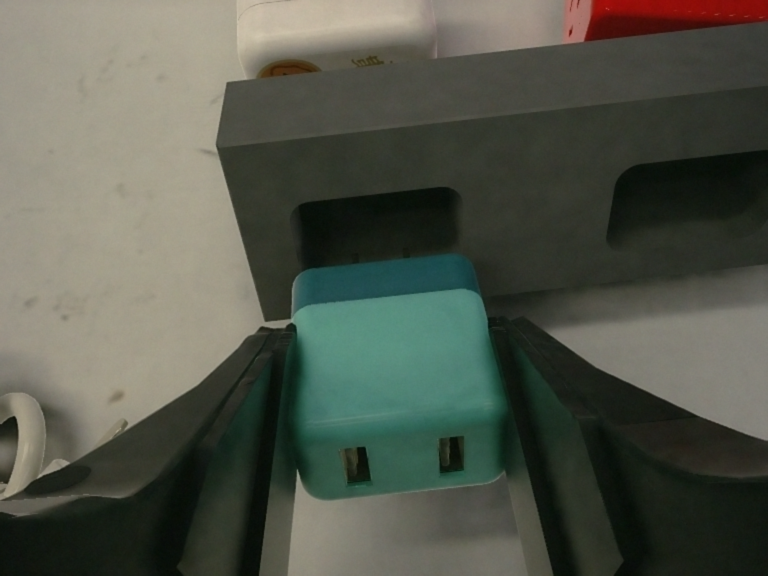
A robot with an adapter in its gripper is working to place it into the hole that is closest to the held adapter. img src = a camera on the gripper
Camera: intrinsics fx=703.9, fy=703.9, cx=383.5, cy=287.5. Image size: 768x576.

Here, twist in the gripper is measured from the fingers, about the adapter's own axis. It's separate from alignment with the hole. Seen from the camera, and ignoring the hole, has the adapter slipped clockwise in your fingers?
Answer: No
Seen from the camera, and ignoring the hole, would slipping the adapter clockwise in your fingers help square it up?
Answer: Yes
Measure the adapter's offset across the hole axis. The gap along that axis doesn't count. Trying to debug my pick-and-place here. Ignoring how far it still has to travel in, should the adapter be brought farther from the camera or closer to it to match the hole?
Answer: Closer
